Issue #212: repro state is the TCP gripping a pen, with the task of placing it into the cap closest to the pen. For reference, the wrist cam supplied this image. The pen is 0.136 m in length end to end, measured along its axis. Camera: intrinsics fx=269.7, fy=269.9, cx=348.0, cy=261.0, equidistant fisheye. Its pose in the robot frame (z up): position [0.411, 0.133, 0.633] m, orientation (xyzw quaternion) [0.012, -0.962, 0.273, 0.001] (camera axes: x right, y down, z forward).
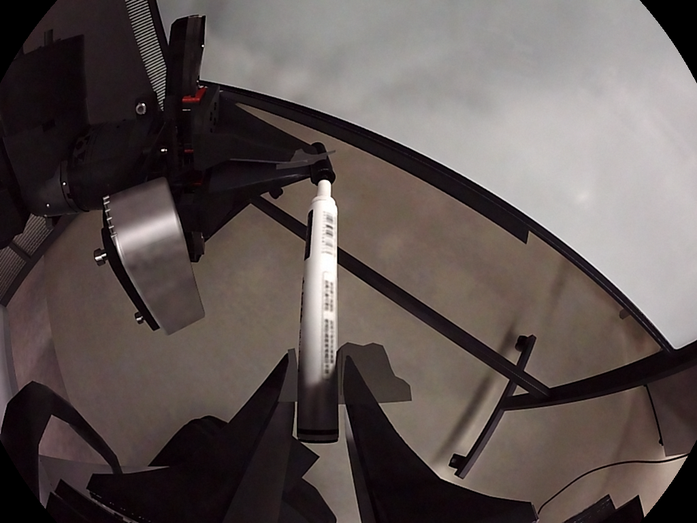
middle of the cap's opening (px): [324, 178]
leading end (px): [324, 175]
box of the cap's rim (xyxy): [314, 170, 333, 185]
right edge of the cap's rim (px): [333, 176]
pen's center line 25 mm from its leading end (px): [323, 206]
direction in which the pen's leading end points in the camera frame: [-0.02, -0.86, 0.51]
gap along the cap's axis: 0.31 cm
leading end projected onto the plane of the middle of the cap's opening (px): [324, 172]

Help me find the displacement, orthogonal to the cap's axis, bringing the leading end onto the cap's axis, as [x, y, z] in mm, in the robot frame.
[0.2, 0.3, -4.4]

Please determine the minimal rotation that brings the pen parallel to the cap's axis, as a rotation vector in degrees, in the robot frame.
[5, 0, 11]

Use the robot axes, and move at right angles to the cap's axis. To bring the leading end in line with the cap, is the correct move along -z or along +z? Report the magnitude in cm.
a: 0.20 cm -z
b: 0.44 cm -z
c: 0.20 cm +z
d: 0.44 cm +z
b

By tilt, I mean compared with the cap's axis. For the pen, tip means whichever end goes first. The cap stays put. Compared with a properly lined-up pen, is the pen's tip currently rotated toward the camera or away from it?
The tip is rotated 3° toward the camera.

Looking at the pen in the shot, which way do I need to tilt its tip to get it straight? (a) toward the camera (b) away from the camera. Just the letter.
b

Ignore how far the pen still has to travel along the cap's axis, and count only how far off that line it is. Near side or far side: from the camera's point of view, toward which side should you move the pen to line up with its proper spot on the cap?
Far side
